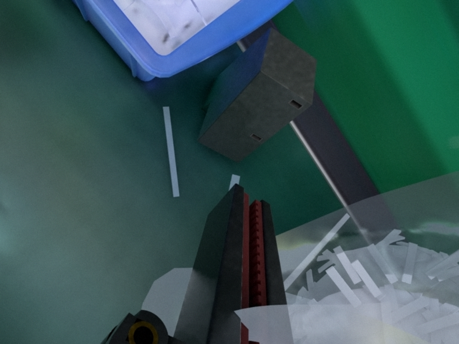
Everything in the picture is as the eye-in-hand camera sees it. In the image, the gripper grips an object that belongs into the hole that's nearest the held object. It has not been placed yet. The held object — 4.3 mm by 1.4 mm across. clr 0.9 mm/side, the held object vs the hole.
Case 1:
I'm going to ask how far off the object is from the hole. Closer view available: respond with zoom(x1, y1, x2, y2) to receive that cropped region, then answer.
zoom(210, 130, 310, 230)
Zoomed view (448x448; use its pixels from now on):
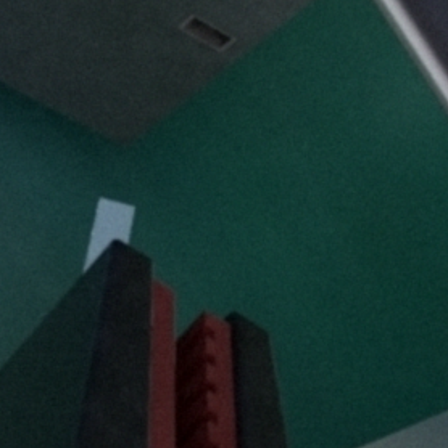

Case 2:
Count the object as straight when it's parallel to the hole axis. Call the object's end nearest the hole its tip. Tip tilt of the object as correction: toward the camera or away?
As correction, the tip should be tilted 17° toward the camera.

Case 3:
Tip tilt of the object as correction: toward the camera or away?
As correction, the tip should be tilted 17° toward the camera.

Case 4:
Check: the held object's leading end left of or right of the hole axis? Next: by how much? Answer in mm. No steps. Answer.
left, 6.2 mm

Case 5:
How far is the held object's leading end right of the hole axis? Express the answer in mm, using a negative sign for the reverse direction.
-6.2

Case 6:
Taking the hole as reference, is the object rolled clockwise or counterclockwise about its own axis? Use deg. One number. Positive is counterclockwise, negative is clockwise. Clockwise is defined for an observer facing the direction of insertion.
21

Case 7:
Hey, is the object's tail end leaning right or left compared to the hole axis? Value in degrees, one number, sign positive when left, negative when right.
-2

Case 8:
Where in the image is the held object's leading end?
[116, 206]

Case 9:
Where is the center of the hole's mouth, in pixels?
[207, 33]

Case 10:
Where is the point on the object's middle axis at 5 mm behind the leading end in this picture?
[110, 233]

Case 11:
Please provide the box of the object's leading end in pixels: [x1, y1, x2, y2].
[98, 197, 134, 215]

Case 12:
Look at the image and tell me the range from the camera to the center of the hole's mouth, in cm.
19.1 cm

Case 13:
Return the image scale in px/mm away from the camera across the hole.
4.8

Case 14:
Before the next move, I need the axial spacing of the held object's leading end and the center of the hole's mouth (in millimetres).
29.5 mm

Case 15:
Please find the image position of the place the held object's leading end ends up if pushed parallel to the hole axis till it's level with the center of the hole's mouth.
[161, 23]

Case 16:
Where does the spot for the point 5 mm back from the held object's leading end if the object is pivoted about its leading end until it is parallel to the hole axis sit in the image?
[108, 240]

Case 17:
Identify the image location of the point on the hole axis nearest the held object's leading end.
[166, 217]

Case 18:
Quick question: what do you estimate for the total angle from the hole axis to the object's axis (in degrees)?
17 degrees
